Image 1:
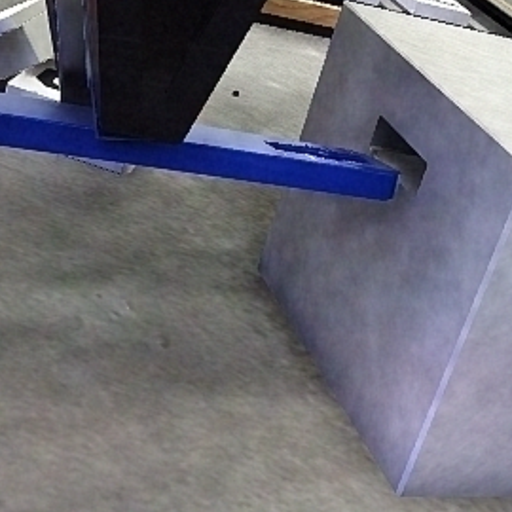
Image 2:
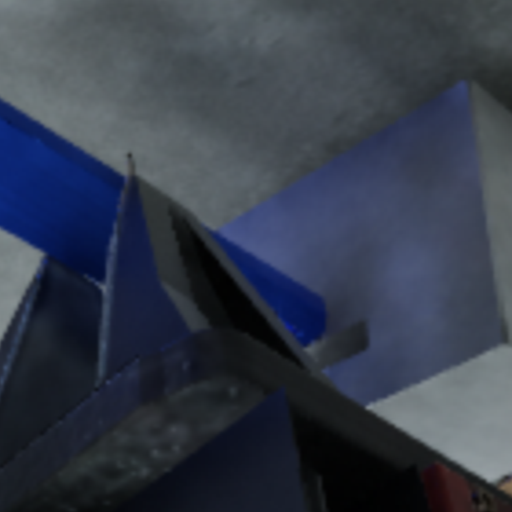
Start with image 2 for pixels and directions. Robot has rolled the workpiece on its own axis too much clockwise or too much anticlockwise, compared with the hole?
anticlockwise

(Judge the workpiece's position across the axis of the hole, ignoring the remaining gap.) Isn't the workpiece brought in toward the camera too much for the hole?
No

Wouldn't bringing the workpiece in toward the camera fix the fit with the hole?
Yes

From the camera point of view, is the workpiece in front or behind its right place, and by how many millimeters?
Behind, 3.8 mm
